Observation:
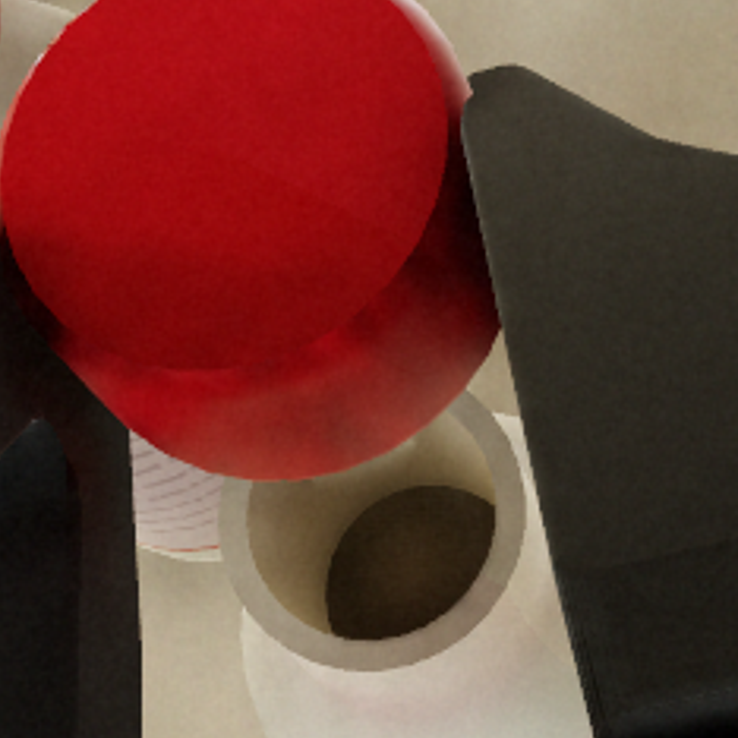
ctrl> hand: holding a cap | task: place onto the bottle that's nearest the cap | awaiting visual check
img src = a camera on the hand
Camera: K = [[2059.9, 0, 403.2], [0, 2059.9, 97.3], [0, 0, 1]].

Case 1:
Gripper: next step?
Swing the cap's rear end 2.3° right, pivoting on its lower end. Move the cap 0.1 cm left and 0.7 cm down in the image. Then push it straight on.
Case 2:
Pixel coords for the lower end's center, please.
x=290, y=255
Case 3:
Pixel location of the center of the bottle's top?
x=370, y=511
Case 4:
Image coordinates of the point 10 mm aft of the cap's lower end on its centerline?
x=243, y=184
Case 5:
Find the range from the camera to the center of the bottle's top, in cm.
14.3 cm
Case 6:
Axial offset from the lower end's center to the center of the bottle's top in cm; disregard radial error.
3.4 cm
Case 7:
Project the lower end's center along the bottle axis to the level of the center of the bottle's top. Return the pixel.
x=385, y=413
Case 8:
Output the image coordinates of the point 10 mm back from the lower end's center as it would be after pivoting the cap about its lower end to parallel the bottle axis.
x=250, y=190
